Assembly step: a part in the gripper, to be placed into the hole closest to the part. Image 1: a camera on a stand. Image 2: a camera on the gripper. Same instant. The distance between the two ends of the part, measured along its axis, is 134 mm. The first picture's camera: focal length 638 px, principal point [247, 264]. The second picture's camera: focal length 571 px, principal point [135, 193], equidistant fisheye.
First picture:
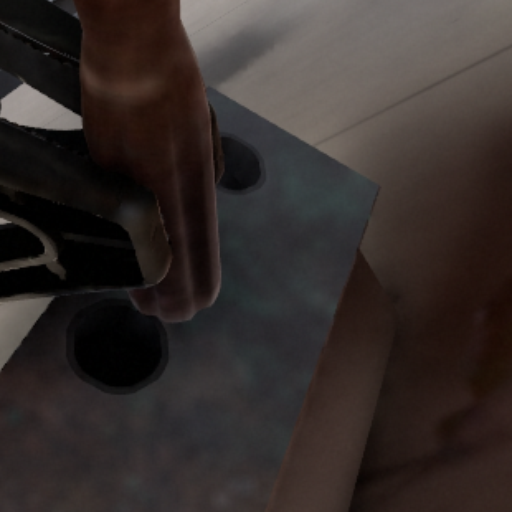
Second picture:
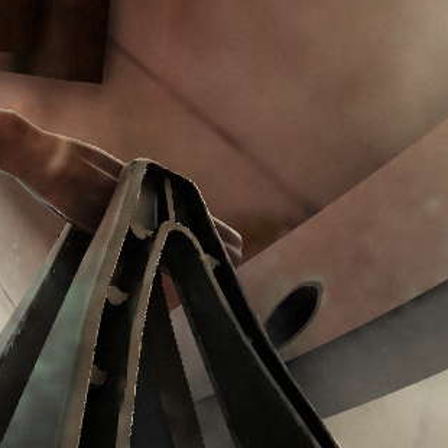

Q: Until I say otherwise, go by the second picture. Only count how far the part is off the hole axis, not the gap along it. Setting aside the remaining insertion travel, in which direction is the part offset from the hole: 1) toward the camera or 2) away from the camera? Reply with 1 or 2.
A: 2
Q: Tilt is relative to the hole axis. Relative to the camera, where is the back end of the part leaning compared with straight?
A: Toward the camera
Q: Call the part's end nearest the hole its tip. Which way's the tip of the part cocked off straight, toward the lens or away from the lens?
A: Away
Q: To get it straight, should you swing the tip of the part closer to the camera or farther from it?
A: closer
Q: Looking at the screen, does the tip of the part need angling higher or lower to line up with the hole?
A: Lower
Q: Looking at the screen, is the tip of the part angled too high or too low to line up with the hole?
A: Too high
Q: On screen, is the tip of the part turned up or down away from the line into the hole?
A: up
